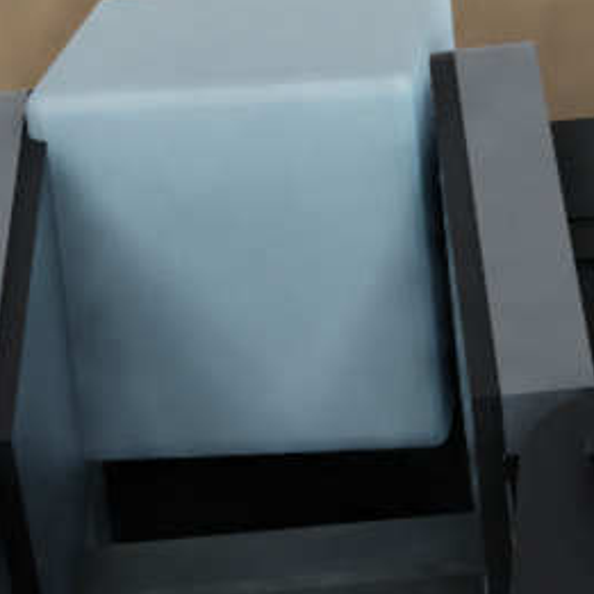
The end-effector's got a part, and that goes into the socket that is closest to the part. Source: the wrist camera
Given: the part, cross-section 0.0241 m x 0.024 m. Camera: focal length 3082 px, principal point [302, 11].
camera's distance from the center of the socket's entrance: 20.0 cm
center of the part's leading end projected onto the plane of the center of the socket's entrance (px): [287, 425]
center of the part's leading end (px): [283, 386]
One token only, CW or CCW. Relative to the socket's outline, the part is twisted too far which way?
CW
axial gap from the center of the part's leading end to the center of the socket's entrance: 0.28 cm
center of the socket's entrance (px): [285, 445]
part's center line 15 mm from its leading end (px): [259, 167]
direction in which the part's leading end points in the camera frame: [0.10, 0.96, 0.25]
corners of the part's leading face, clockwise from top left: [136, 327], [480, 311], [450, 453], [66, 468]
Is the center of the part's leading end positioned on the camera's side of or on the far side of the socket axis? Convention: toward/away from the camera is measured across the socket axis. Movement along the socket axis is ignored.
far side
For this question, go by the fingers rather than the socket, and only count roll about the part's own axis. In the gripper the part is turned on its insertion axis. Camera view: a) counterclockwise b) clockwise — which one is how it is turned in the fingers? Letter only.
b
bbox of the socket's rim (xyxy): [68, 353, 501, 549]
